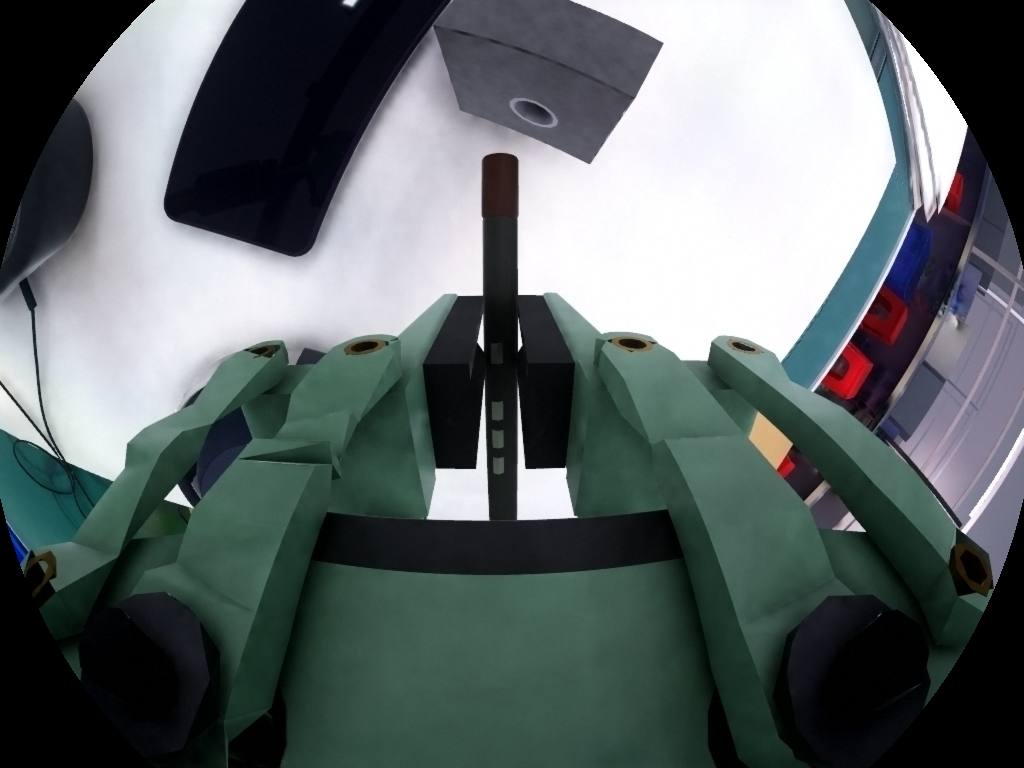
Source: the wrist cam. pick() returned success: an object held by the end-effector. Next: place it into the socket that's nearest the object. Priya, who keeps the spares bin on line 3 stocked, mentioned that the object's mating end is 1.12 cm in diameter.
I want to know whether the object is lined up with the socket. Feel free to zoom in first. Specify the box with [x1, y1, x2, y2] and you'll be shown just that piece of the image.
[380, 50, 630, 300]
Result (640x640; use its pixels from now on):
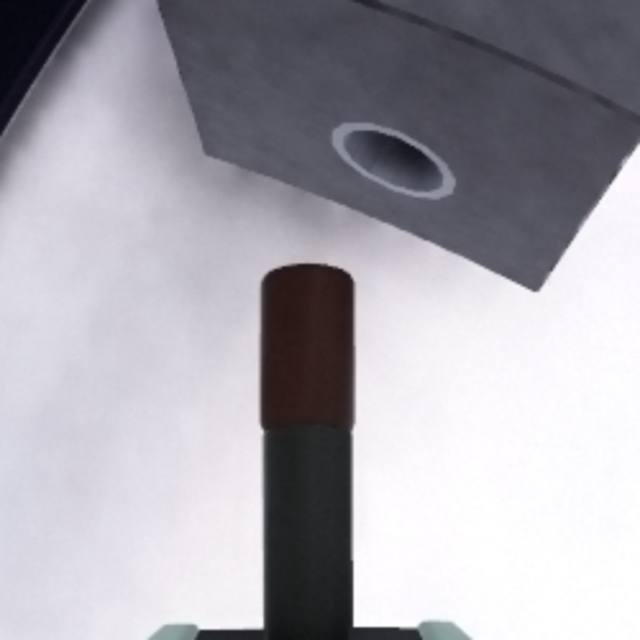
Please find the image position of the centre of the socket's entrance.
(392, 161)
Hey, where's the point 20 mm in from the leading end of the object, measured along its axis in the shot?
(307, 432)
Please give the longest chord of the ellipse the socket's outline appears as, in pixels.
109
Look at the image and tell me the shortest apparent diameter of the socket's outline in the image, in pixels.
45
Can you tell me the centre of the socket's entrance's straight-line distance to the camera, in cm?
12.3 cm
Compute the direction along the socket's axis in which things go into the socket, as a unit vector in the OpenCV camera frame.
[0.43, -0.87, -0.24]
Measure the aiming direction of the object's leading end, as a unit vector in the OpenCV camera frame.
[0.00, -0.96, -0.28]
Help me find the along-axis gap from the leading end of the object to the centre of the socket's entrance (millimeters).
19.0
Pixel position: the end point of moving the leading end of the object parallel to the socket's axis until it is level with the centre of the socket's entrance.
(376, 153)
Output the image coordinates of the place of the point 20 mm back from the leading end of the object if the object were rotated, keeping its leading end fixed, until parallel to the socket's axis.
(232, 418)
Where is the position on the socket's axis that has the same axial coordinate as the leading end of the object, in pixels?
(324, 282)
